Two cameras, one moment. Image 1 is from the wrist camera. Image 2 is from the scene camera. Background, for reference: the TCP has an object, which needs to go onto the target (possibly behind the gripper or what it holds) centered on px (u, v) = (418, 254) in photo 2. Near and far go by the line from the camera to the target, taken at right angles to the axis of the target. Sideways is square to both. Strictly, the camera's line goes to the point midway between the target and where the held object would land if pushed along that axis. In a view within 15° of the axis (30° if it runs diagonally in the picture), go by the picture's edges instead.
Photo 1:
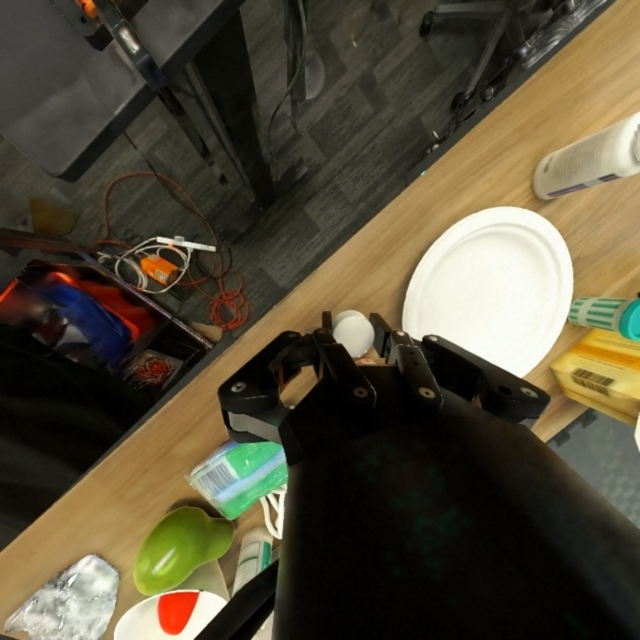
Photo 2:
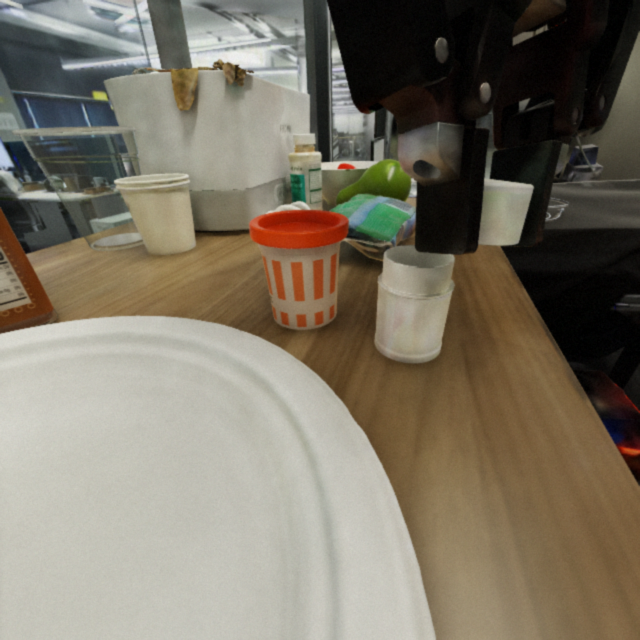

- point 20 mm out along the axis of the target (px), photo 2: [424, 206]
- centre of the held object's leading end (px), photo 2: [470, 237]
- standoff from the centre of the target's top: 9.7 mm
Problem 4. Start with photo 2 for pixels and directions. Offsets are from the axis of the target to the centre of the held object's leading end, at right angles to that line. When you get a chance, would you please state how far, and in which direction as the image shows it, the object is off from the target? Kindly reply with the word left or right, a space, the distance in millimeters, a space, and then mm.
right 18.9 mm
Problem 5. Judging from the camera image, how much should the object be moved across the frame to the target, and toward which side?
18.9 mm toward the left
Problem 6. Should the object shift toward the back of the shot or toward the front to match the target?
Toward the back
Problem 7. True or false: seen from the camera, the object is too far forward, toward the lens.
True
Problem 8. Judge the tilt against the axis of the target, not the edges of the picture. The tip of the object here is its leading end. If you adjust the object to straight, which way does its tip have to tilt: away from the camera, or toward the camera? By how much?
Away from the camera, 7 degrees
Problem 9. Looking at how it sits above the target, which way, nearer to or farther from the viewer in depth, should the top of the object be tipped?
Toward the viewer
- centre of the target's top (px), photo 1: [355, 343]
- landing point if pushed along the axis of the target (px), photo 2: [465, 261]
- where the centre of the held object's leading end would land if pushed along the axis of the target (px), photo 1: [346, 325]
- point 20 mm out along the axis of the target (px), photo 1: [362, 351]
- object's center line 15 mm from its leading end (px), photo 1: [352, 334]
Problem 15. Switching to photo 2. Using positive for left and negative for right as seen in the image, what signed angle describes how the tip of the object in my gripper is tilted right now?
2°
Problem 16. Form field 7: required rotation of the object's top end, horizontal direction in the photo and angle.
Left, 2°
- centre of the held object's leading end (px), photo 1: [349, 328]
